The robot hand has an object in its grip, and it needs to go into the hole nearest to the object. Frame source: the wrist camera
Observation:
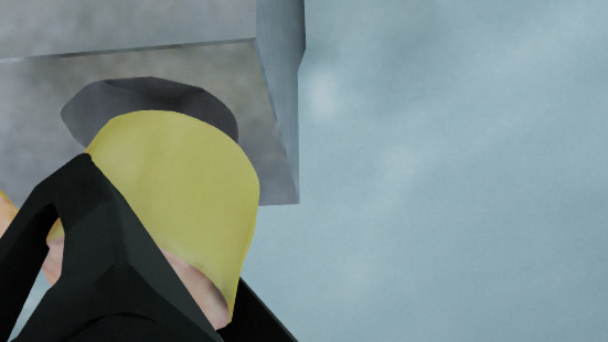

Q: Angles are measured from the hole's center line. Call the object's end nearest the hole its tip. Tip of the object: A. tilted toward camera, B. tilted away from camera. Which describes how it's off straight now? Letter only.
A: B
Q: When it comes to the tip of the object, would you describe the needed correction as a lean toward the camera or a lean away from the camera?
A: Toward
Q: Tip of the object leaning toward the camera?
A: No
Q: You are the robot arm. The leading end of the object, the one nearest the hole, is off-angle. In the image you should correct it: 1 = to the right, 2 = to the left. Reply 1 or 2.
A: 2
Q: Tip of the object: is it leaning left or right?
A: Right.
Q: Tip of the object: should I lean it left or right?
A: Left.
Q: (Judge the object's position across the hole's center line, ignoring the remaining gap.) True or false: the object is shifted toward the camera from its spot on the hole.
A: True
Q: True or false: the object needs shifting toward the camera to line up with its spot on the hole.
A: False
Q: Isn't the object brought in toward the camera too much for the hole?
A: Yes
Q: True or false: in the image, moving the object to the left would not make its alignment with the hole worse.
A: True
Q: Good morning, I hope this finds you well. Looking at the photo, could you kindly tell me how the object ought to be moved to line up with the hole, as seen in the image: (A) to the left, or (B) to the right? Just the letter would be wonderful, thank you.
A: A
